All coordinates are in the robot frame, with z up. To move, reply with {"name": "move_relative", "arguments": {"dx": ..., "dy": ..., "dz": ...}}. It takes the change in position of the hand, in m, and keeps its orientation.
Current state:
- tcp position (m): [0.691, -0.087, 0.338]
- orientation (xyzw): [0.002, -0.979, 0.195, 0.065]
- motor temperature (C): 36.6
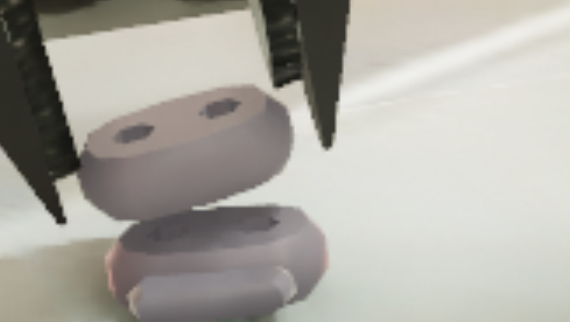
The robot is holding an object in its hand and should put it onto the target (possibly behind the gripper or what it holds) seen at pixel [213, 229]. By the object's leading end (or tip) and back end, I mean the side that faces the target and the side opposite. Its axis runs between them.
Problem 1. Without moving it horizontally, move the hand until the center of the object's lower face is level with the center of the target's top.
{"name": "move_relative", "arguments": {"dx": 0.000, "dy": 0.000, "dz": -0.003}}
